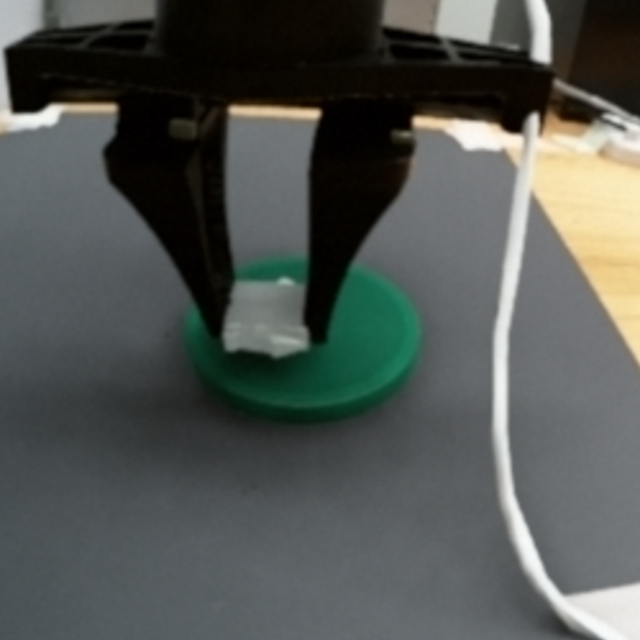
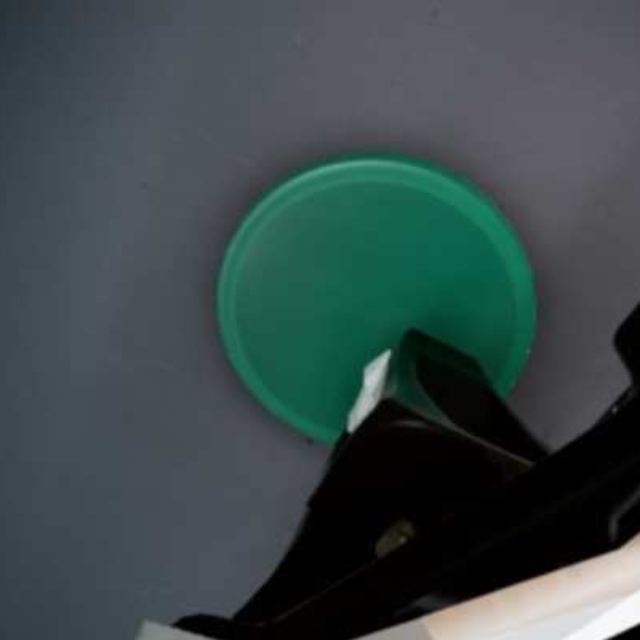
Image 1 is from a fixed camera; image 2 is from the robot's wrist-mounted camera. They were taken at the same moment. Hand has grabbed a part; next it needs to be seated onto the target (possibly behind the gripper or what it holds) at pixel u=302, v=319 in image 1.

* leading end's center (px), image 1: (270, 325)
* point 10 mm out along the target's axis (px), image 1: (301, 297)
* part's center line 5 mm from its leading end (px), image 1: (269, 313)
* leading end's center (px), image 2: (411, 397)
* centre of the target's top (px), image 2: (375, 325)
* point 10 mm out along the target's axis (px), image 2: (372, 342)
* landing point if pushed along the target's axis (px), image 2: (412, 378)
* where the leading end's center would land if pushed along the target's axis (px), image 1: (272, 349)

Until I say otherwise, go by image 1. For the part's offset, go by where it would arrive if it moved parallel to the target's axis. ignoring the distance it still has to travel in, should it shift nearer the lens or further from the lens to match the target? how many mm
further from the lens, 15.9 mm

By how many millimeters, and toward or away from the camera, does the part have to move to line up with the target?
15.9 mm away from the camera.

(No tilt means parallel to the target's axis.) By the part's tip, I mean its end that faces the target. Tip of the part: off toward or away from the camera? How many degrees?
Away, 3°

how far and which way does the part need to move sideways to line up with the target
11.0 mm right
